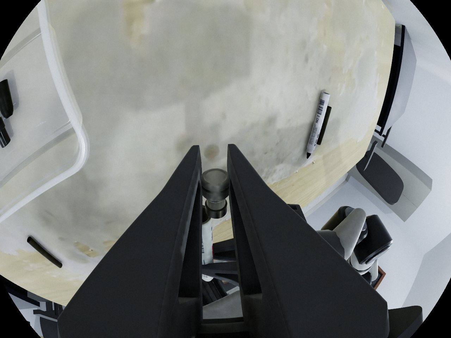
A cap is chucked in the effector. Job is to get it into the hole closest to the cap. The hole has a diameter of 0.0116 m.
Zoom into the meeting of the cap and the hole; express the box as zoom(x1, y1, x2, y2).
zoom(150, 140, 250, 240)
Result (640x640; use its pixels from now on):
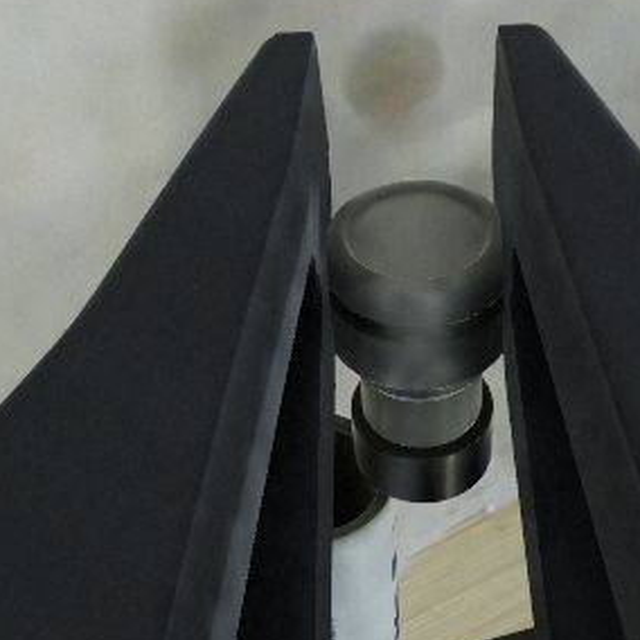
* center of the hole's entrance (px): (311, 474)
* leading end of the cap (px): (423, 451)
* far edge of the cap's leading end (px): (418, 400)
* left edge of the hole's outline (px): (241, 476)
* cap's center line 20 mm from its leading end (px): (418, 277)
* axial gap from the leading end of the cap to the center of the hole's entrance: 2.8 mm
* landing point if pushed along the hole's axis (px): (423, 471)
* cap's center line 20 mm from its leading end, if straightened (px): (425, 279)
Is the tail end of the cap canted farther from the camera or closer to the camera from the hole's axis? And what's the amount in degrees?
farther, 1°
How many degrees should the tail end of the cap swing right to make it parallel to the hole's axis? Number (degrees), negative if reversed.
1
